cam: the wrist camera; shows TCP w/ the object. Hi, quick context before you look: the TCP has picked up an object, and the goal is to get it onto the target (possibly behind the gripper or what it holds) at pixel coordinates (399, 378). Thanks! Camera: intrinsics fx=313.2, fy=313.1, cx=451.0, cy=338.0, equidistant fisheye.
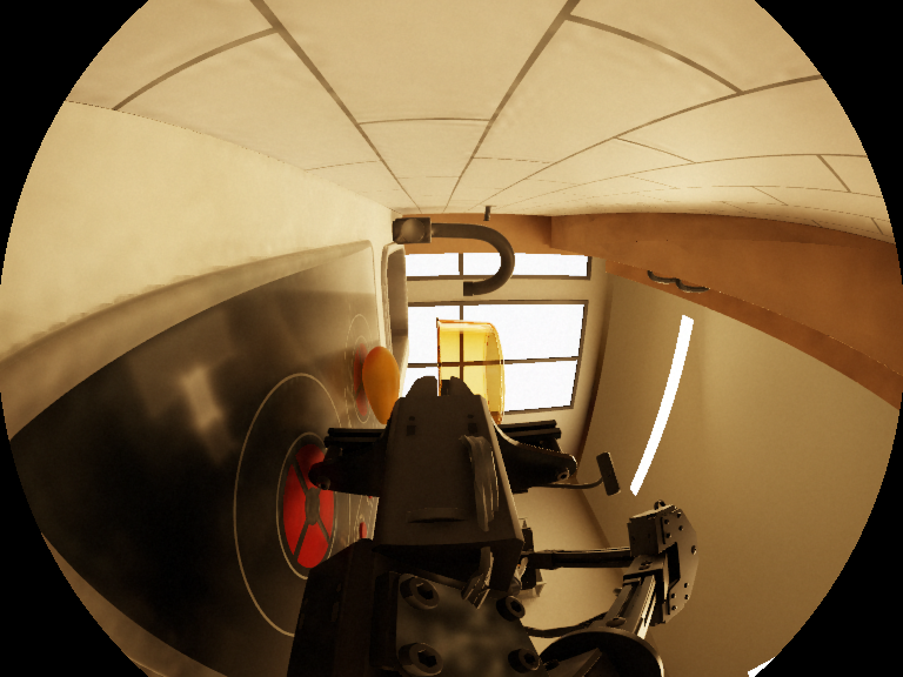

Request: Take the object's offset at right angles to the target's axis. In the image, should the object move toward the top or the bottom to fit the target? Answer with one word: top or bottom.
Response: top
